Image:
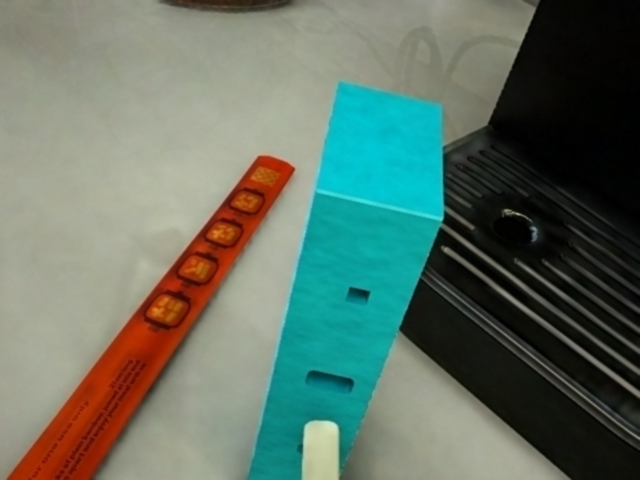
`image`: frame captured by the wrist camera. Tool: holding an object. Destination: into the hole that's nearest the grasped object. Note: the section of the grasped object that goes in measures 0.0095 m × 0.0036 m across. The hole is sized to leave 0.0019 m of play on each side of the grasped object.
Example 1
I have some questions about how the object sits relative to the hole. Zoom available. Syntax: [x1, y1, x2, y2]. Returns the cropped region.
[240, 320, 400, 480]
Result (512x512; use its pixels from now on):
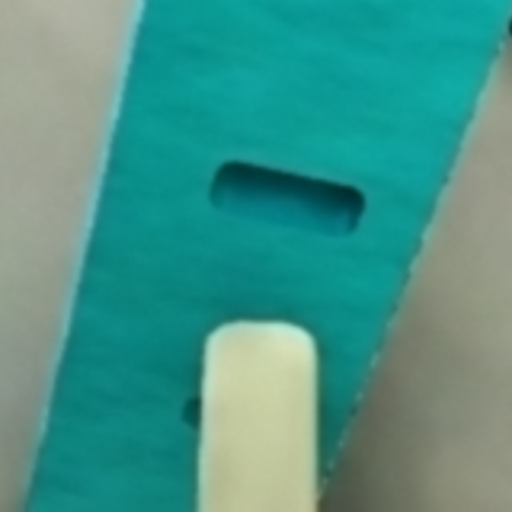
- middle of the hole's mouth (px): (286,199)

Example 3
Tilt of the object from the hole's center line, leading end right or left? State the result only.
left

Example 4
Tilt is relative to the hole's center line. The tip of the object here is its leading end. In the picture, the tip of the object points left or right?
left
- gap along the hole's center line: 12.9 mm
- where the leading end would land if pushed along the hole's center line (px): (278,205)
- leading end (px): (261,328)

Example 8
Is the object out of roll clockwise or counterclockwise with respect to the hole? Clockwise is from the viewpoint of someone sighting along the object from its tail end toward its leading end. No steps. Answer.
counterclockwise

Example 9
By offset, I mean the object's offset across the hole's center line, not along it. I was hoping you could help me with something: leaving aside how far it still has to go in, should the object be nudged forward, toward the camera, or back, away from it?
forward

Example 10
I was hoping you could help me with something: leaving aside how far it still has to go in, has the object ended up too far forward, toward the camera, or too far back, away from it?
back
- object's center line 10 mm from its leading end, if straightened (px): (246,433)
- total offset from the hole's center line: 1.1 mm
